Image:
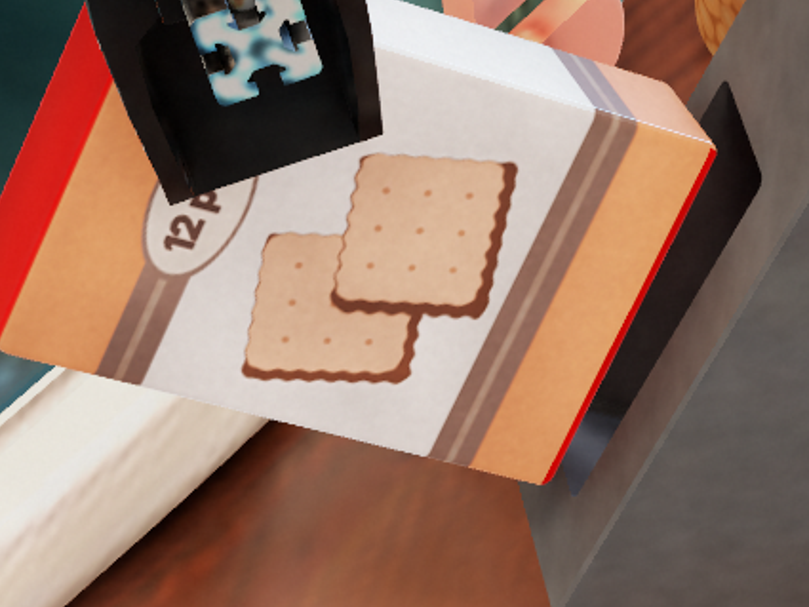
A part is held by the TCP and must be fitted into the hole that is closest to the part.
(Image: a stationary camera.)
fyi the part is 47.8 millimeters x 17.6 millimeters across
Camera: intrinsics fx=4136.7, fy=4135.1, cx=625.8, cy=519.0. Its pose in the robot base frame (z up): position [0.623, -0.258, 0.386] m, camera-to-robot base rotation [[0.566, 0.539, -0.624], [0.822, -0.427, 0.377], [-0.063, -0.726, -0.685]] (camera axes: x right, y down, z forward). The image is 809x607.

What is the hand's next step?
Swing the part's tail end 4.8 deg to the far side, pivoting on its leading end. Turn it 10.7 deg clockwise, as seen from its tail end. Then guide it straight in.
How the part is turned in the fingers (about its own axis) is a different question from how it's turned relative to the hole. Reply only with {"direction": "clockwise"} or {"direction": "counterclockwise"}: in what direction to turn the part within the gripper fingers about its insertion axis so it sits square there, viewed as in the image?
{"direction": "clockwise"}
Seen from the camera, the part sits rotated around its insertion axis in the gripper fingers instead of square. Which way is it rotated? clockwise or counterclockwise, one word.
counterclockwise
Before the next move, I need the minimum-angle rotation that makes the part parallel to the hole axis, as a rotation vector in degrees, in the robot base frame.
[2, -3, -3]
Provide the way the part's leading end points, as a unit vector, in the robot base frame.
[0.27, 0.79, -0.55]
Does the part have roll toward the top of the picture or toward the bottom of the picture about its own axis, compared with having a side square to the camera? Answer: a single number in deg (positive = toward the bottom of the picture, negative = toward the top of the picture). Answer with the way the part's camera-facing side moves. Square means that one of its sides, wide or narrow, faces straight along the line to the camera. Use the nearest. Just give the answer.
22.3
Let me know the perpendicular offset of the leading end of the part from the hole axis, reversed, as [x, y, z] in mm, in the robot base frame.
[-0.3, 0.4, 0.5]
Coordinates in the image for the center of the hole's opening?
(648, 291)
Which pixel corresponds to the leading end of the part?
(612, 287)
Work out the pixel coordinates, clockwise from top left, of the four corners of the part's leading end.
(672, 82), (725, 150), (551, 491), (506, 416)
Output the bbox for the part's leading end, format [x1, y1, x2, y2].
[506, 82, 725, 491]
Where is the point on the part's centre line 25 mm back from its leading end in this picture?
(431, 237)
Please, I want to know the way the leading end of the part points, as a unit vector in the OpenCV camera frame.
[0.84, 0.21, 0.50]
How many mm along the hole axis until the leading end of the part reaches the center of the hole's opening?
4.8 mm
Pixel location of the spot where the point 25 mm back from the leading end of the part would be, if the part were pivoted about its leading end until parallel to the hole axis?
(423, 237)
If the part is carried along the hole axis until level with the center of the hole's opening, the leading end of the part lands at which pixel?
(647, 297)
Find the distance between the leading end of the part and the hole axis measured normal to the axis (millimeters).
0.7 mm
